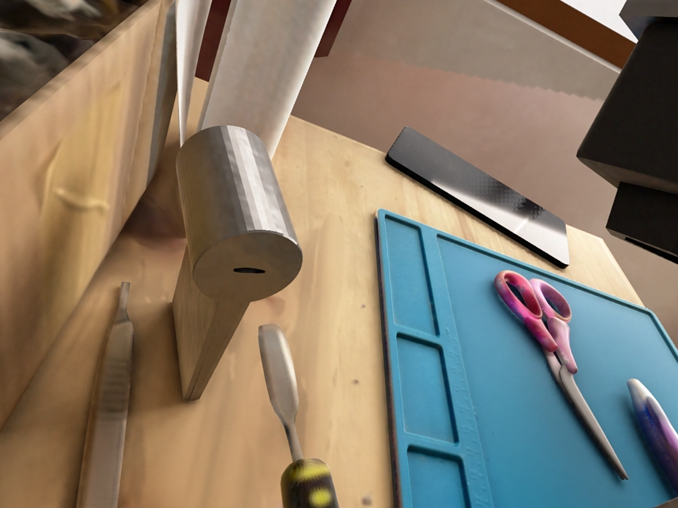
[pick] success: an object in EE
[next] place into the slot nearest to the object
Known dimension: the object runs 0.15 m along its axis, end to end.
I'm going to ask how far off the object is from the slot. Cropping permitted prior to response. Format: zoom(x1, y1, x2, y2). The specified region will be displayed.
zoom(150, 230, 380, 460)
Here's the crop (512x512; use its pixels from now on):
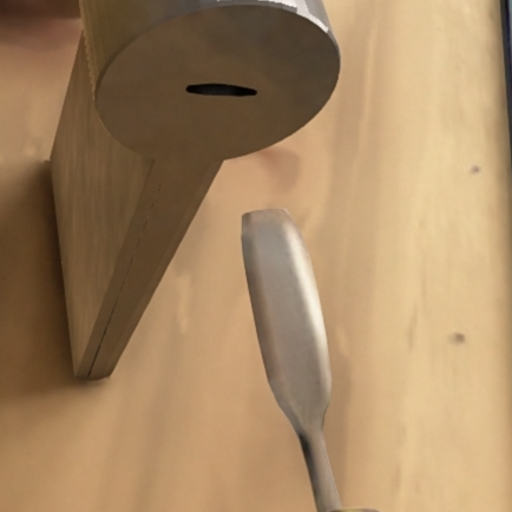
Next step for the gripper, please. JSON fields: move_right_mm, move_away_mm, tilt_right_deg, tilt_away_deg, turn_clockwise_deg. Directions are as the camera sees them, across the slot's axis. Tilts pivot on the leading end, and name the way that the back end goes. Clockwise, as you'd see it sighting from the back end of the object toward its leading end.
{"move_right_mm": -1.3, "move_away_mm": -4.7, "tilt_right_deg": 0, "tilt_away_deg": 0, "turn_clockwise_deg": 0}
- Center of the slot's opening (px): (222, 89)
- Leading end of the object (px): (264, 209)
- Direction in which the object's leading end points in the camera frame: [-0.29, -0.74, 0.60]
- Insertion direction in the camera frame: [-0.30, -0.74, 0.61]
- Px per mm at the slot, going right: 8.5
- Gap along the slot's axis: 15 mm
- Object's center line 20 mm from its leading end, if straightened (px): (305, 368)
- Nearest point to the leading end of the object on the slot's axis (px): (247, 190)
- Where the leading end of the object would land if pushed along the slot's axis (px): (239, 110)
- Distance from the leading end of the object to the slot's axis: 5 mm
